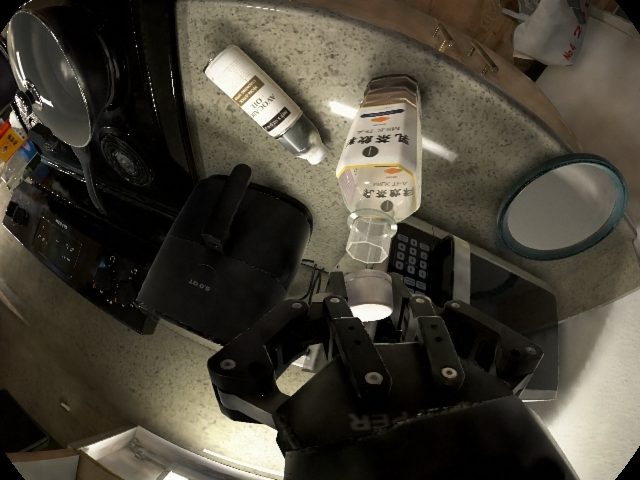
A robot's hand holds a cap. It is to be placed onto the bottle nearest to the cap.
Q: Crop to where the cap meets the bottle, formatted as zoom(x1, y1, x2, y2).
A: zoom(320, 220, 440, 340)
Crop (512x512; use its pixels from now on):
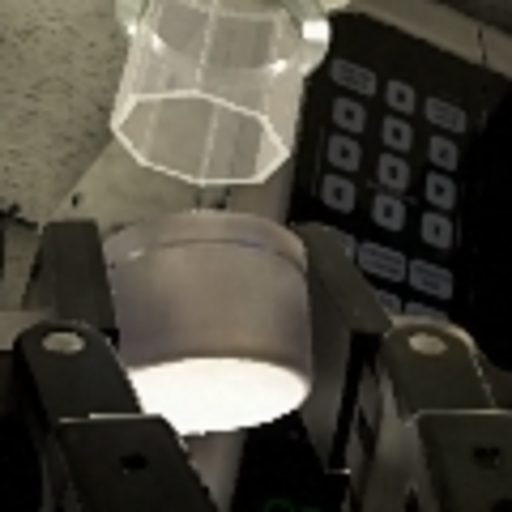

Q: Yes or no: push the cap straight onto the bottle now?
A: No. Swing the cap's rear end 14° to the left and 3° further from the camera, pivoting on its leading end. Shift the cap 3.7 mm to the left and 12.7 mm nearer to the camera. Then slide it straight on.
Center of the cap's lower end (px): [198, 260]
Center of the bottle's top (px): [198, 141]
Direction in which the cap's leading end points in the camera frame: [0.04, -0.82, 0.57]
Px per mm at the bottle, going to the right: 6.9
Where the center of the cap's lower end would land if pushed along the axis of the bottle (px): [214, 186]
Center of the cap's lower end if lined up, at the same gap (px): [181, 218]
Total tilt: 14°
